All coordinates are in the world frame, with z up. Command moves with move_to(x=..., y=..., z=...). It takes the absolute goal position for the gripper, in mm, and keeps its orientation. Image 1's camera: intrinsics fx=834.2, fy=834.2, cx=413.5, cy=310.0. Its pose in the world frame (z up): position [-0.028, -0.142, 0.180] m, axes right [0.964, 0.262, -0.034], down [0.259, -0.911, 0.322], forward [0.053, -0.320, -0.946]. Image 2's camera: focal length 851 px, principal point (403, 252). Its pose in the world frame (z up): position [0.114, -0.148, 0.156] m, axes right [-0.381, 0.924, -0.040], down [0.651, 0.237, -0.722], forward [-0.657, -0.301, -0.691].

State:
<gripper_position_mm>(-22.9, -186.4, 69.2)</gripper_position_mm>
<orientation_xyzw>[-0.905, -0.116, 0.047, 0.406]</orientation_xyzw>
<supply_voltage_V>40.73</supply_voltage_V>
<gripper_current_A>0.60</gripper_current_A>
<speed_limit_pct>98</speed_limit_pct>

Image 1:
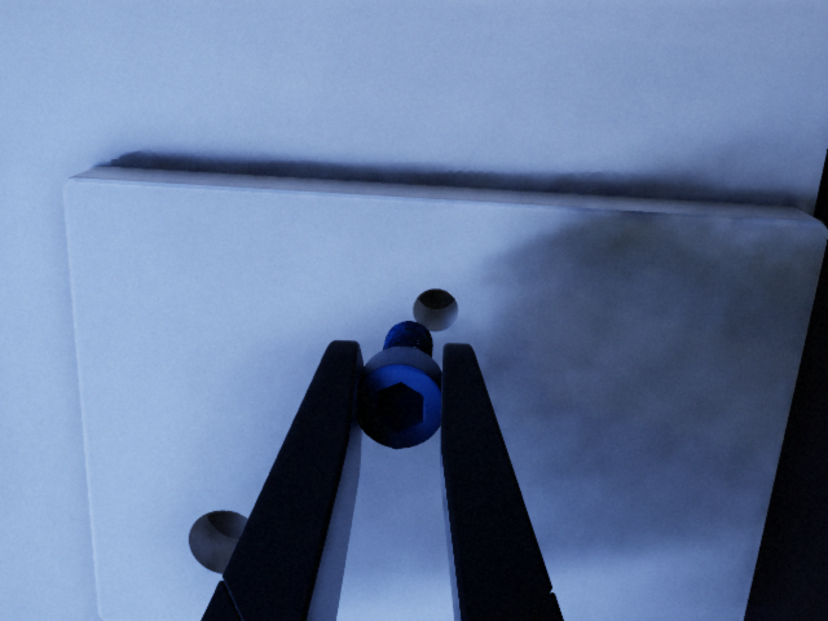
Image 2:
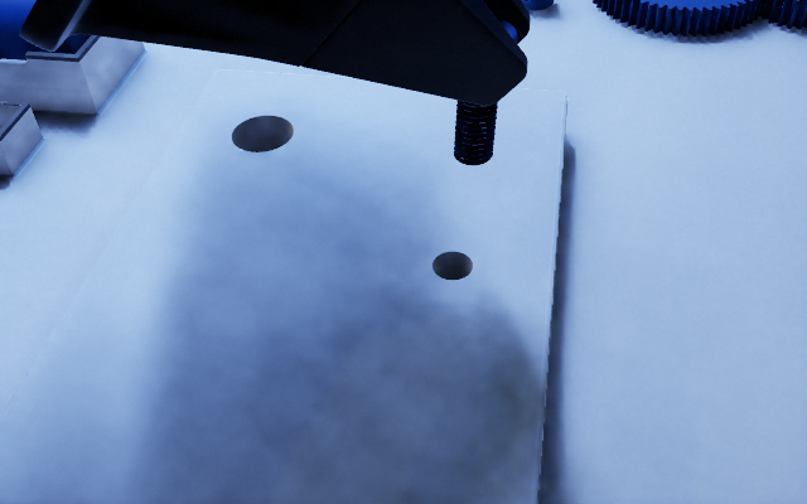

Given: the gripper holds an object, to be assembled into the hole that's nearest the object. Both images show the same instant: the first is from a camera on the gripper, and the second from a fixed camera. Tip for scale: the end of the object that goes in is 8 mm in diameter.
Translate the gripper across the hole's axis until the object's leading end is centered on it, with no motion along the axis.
move_to(x=-17.7, y=-189.0, z=69.2)
